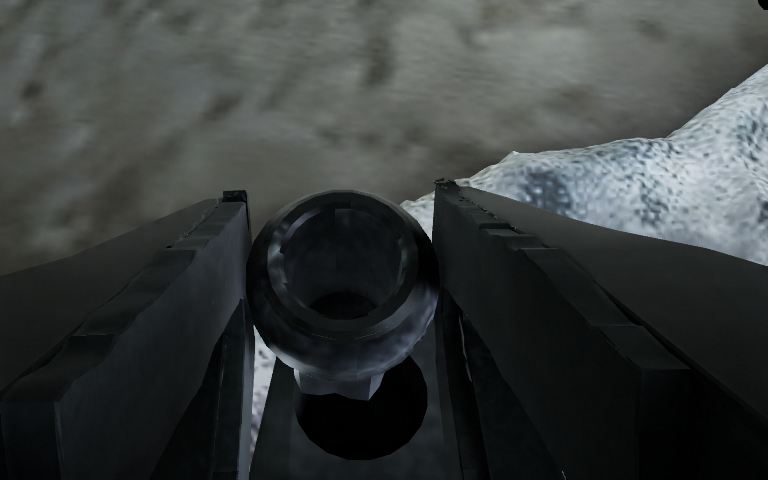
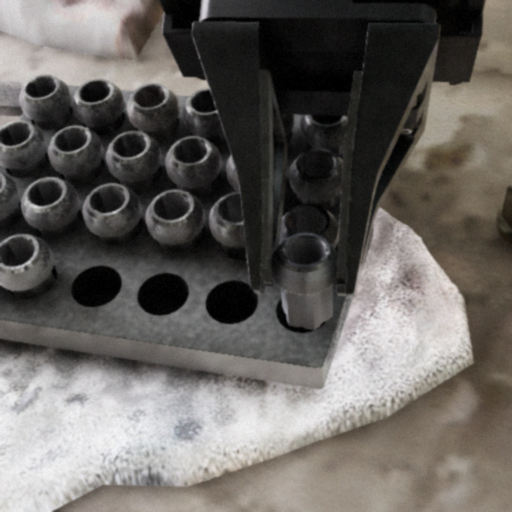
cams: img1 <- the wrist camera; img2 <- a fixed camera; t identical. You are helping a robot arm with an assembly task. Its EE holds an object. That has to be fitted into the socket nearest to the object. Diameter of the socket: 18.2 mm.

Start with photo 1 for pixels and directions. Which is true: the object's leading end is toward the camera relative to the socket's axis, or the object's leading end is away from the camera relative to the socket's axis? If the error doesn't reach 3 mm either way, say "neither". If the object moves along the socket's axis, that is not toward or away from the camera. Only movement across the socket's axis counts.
away
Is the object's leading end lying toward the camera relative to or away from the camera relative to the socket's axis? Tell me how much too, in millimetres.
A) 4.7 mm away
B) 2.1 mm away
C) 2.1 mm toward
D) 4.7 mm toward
A
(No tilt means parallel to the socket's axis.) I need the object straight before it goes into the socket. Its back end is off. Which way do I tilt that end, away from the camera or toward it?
Away from the camera.
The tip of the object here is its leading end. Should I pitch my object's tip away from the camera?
No.
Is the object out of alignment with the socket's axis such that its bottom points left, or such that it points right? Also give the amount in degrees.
left, 1 degree
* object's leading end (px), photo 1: [342, 342]
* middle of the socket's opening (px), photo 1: [360, 395]
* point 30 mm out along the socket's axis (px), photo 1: [364, 279]
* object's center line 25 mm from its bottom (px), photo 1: [343, 271]
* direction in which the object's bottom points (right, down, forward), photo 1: [-0.05, 0.42, 0.91]
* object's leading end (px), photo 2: [307, 312]
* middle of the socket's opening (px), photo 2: [302, 310]
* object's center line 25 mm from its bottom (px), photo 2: [304, 257]
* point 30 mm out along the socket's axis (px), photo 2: [297, 257]
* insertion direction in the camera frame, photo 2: [0.10, 0.61, 0.79]
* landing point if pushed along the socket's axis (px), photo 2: [308, 322]
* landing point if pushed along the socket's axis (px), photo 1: [342, 364]
